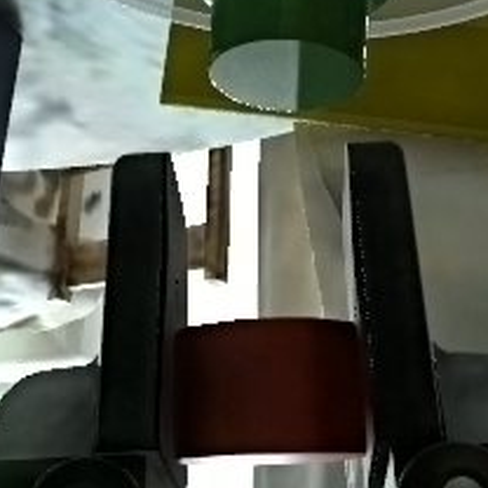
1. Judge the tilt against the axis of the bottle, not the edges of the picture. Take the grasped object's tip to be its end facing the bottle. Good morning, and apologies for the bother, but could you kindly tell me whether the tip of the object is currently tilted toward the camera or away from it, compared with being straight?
Toward

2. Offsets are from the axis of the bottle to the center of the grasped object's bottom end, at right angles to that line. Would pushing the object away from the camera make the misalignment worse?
Yes

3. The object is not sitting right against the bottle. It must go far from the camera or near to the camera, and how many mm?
Near to the camera, by 2 mm.

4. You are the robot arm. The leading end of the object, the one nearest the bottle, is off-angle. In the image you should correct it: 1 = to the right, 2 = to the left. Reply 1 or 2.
1

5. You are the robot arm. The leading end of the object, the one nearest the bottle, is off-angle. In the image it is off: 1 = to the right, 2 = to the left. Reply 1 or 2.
2

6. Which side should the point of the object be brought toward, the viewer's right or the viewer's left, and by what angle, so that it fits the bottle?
The viewer's right, 7°
